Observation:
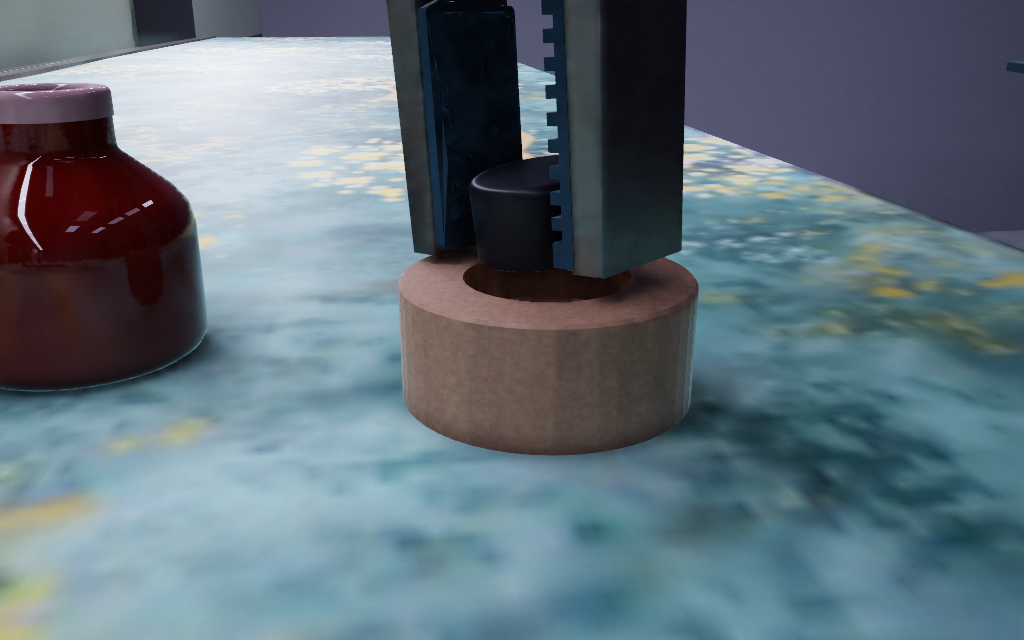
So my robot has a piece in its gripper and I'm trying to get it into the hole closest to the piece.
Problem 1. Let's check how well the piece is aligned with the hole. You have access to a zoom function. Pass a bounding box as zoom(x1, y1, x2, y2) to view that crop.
zoom(330, 100, 640, 410)
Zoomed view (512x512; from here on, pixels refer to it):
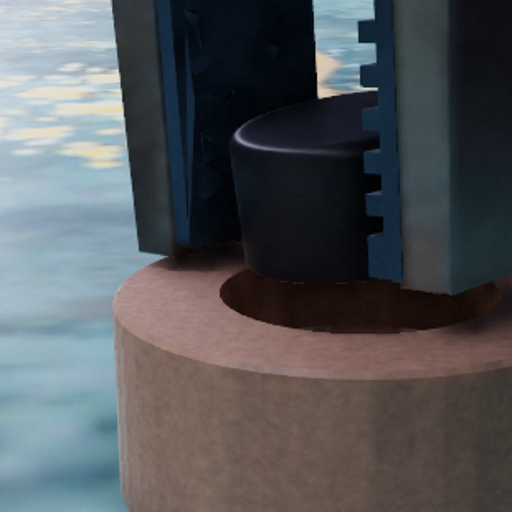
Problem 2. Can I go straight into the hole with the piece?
Not yet. Tilt the piece's tail end 9 degrees right and 3 degrees farther from the camera, pivoting on its leading end. Shift the piece 7.5 mm closer to the camera. Then slide it straight in.
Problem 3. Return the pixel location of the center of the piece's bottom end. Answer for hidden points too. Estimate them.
(364, 243)
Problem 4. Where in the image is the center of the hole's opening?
(359, 290)
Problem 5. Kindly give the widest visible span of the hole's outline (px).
280 px
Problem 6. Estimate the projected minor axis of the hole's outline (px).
80 px
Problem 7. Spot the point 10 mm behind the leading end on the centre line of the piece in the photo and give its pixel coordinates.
(351, 153)
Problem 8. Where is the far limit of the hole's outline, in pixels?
(359, 254)
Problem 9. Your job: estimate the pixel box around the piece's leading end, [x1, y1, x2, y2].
[245, 205, 483, 285]
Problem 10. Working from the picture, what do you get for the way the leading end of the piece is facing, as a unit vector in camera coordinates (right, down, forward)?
[0.15, 0.92, 0.37]
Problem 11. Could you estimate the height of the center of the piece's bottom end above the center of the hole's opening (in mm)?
3.1 mm
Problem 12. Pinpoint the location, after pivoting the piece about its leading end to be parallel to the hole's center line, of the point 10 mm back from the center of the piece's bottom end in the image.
(365, 151)
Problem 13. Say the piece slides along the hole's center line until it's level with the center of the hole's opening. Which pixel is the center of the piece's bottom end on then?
(363, 271)
